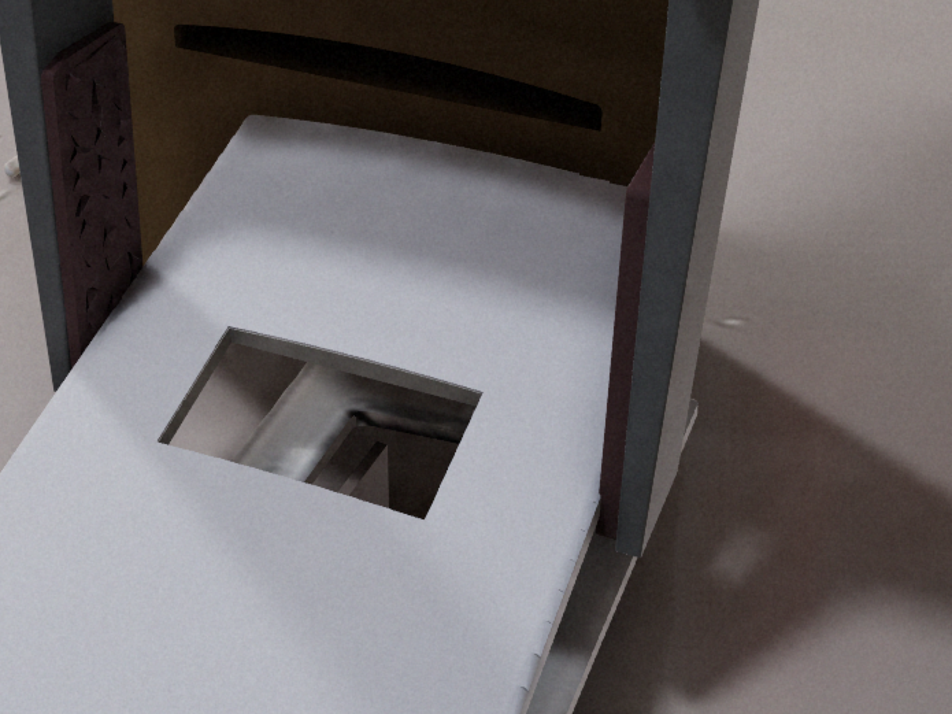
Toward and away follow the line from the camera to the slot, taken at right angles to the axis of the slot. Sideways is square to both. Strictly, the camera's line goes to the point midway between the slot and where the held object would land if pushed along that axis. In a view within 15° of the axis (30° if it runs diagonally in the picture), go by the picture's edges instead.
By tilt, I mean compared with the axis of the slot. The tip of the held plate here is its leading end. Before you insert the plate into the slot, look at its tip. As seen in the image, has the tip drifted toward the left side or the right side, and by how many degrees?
The left side, 6 degrees
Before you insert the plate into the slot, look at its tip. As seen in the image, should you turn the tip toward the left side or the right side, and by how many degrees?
The right side, 6 degrees
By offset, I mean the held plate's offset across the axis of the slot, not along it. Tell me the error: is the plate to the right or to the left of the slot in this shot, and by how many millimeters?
To the right, 21.6 millimeters
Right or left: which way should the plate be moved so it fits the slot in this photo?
left
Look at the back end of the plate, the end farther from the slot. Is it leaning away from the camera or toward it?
Away
